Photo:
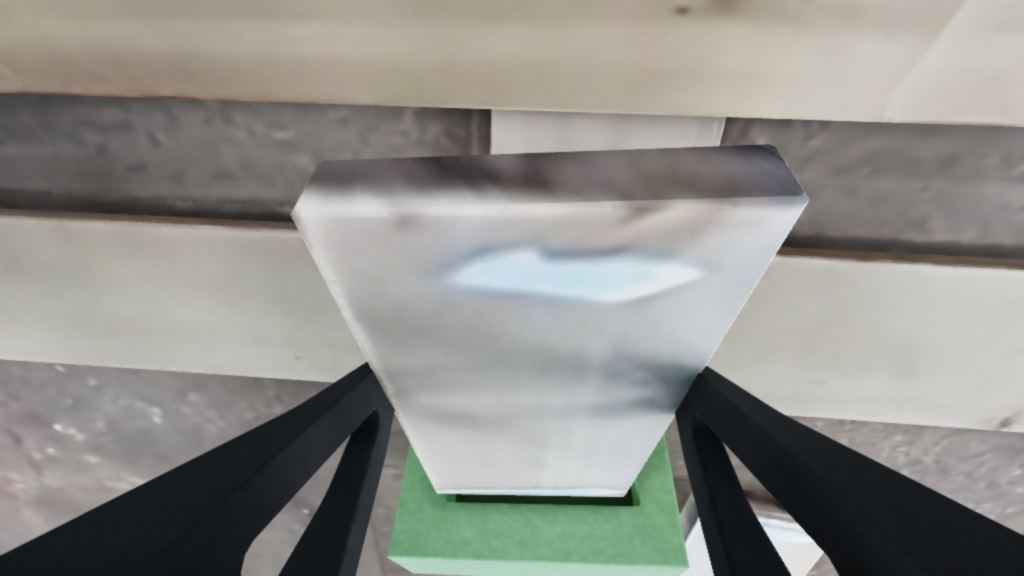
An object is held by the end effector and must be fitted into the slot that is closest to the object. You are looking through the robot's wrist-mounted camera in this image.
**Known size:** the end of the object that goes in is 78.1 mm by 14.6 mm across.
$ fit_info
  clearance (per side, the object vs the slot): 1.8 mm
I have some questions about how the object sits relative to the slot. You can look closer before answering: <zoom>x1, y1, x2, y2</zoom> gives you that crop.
<zoom>310, 70, 770, 530</zoom>
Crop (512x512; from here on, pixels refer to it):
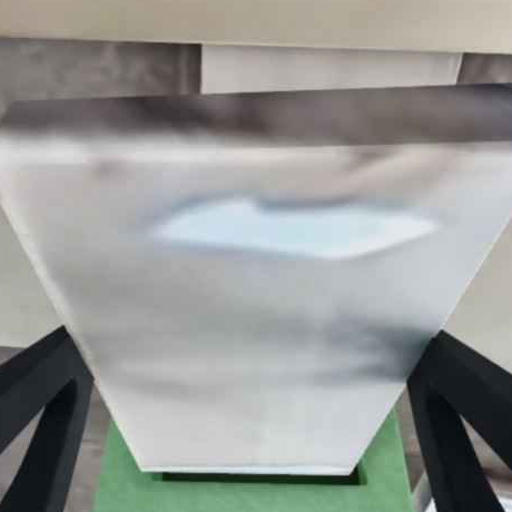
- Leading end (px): (243, 453)
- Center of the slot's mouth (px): (257, 457)
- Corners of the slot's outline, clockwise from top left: (157, 432), (361, 435), (368, 485), (150, 480)
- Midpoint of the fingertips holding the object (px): (247, 337)
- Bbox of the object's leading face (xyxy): [140, 432, 348, 476]
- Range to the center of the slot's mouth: 20.8 cm
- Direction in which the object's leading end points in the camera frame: [0.03, 0.64, 0.77]
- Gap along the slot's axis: 5.1 mm

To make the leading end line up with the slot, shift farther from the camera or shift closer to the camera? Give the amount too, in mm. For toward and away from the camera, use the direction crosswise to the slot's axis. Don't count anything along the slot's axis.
0.7 mm closer

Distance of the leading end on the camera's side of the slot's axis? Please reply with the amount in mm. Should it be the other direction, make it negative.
-0.7

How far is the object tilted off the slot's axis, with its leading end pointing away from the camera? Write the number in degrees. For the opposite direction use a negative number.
1

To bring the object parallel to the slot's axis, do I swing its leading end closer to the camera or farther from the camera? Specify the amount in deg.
1° closer

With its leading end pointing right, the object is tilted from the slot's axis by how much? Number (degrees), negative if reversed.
-3

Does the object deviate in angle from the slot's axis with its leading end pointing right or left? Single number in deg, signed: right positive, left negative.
-3

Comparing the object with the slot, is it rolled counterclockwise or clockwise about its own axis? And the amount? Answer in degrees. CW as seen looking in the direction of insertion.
1° counterclockwise
